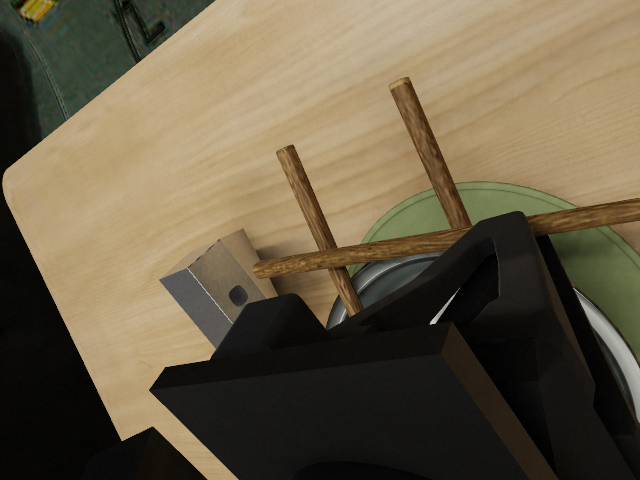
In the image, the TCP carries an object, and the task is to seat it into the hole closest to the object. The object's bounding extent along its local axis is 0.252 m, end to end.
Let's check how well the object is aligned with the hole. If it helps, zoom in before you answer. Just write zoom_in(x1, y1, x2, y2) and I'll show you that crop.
zoom_in(190, 200, 320, 330)
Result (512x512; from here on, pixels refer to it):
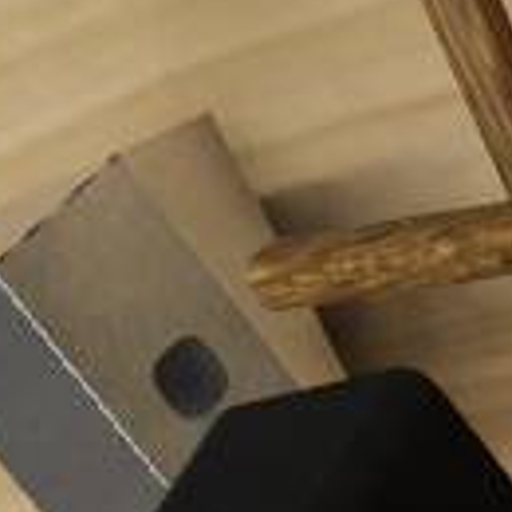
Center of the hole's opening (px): (191, 377)
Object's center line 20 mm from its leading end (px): (379, 258)
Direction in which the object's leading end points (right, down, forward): [-0.66, 0.13, 0.74]
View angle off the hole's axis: 30°
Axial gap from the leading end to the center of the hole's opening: 25.9 mm
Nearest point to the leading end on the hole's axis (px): (301, 345)
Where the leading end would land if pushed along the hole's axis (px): (163, 312)
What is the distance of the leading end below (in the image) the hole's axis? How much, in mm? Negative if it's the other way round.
-8.7
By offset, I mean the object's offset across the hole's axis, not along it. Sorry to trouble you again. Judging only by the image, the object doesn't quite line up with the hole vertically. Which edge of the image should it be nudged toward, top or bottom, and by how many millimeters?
Bottom, 8.7 mm
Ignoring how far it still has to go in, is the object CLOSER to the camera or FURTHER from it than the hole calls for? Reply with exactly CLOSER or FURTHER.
CLOSER
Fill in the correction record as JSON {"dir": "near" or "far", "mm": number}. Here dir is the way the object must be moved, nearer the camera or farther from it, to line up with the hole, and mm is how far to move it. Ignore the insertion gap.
{"dir": "far", "mm": 1.1}
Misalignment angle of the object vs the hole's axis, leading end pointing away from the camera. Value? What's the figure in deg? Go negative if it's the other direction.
-3
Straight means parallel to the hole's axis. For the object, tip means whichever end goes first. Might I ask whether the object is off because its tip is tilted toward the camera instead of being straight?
Yes
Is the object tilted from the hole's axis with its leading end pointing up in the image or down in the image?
Up
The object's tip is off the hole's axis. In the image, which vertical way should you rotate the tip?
Down
